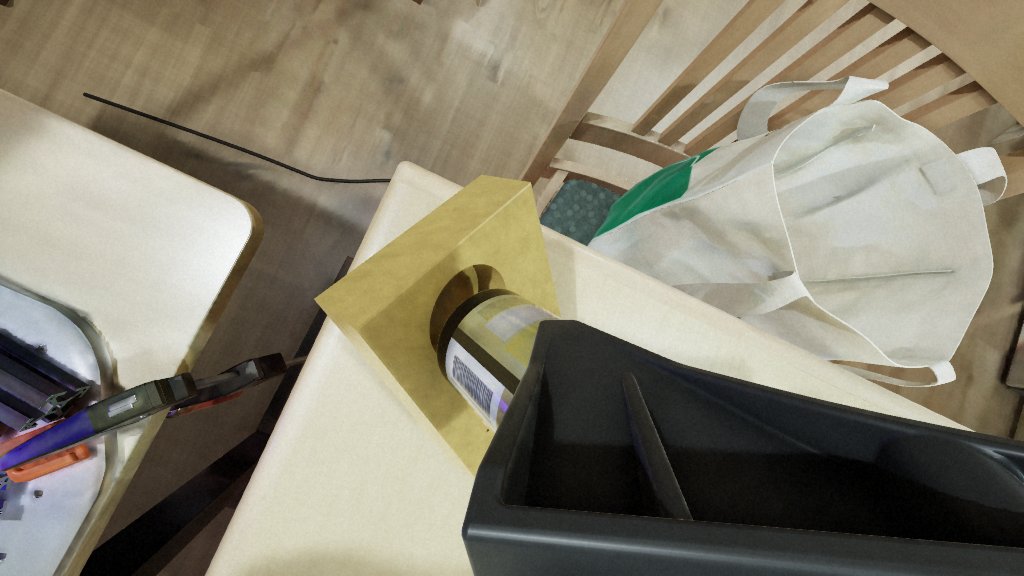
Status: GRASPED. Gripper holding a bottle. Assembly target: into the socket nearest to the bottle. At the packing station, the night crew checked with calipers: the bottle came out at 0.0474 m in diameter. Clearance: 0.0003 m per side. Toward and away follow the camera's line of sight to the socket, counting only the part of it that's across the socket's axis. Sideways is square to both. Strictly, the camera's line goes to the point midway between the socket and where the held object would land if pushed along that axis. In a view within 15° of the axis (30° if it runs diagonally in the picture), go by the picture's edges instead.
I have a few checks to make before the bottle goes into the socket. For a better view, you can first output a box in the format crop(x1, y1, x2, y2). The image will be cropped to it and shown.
crop(340, 200, 600, 460)
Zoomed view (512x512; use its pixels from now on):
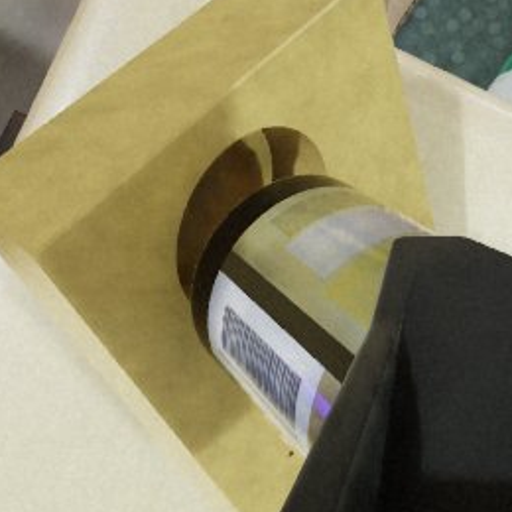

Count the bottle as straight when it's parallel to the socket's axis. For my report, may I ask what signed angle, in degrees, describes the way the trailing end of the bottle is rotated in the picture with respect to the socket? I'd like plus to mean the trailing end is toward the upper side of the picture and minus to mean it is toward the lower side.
-7°

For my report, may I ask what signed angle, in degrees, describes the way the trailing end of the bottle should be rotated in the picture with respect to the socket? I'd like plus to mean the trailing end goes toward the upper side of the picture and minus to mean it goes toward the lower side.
+7°

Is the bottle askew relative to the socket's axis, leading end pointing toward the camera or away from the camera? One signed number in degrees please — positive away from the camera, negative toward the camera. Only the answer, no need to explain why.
13

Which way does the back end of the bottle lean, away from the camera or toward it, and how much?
Toward the camera, 13 degrees.

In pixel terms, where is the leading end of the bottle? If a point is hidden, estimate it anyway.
(284, 271)

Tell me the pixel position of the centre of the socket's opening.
(259, 225)

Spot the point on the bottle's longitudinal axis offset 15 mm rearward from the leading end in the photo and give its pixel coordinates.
(321, 301)

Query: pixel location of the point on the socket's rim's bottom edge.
(211, 317)

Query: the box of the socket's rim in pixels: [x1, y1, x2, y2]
[176, 127, 327, 319]

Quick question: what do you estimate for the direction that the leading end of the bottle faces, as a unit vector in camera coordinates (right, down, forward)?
[-0.57, -0.31, 0.76]

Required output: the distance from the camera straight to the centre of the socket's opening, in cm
17.1 cm

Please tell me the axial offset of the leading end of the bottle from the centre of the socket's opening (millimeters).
13.9

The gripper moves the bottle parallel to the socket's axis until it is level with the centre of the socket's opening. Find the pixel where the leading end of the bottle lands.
(242, 249)

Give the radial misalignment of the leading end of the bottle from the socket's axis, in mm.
6.9
